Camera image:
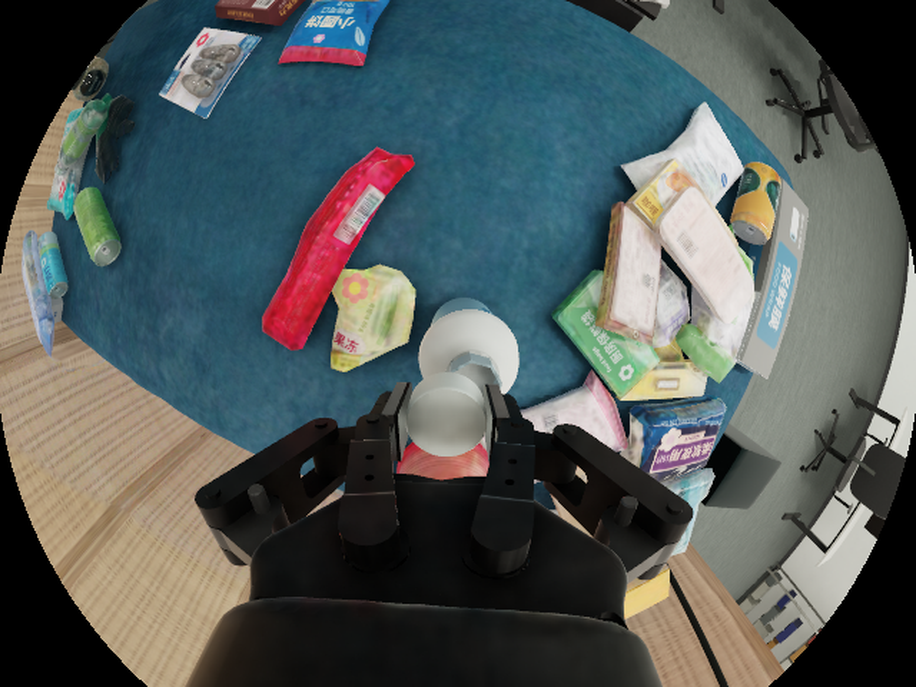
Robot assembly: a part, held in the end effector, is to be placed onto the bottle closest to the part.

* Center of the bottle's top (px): [474, 387]
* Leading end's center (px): [446, 407]
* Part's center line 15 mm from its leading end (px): [446, 422]
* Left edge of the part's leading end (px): [409, 409]
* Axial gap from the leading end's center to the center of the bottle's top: 19.0 mm
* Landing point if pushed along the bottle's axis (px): [447, 391]
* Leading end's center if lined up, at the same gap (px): [476, 402]
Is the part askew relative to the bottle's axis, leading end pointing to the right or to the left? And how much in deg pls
0°
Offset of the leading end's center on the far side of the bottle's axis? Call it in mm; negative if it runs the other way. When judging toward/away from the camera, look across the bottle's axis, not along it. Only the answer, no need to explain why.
1.2
